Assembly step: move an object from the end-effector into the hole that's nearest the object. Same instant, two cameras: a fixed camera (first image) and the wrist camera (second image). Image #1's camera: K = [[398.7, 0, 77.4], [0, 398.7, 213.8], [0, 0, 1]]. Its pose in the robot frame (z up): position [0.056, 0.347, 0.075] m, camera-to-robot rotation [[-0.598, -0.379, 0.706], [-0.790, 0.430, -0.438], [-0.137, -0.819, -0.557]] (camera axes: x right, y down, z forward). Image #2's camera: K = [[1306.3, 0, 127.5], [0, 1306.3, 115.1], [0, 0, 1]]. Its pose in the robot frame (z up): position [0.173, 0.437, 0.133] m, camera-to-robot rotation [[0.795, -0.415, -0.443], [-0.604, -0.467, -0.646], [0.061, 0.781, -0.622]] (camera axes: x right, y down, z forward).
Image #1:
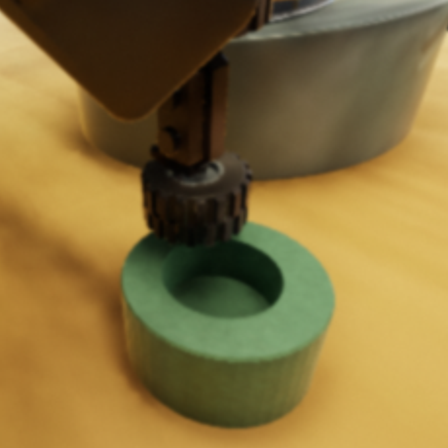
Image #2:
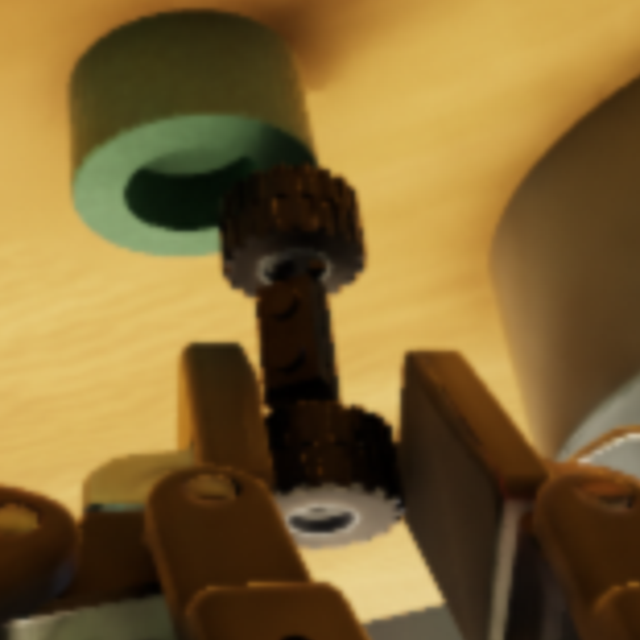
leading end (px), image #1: (193,216)
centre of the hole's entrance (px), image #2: (195,191)
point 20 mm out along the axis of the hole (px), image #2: (209,306)
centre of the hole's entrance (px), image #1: (219,273)
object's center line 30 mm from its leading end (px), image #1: (195,74)
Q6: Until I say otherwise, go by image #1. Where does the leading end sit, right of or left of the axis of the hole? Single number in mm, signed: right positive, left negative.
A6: -5.5
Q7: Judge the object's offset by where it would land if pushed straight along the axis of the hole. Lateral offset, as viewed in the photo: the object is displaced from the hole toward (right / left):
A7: Left
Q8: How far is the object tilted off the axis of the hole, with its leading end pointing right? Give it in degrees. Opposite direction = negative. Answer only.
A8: 1
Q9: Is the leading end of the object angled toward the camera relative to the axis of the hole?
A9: no
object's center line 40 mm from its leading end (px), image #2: (314,455)
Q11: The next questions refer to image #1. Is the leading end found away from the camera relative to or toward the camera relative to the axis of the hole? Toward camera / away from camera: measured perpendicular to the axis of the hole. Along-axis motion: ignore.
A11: away
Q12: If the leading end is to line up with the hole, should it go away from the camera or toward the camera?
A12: toward
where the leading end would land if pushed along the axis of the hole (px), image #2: (283,179)
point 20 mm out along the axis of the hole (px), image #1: (227,182)
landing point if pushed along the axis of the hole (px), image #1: (193,232)
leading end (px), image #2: (287,203)
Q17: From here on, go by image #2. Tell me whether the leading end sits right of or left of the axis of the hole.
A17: right
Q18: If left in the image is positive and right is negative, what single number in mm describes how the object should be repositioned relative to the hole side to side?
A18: +13.3 mm
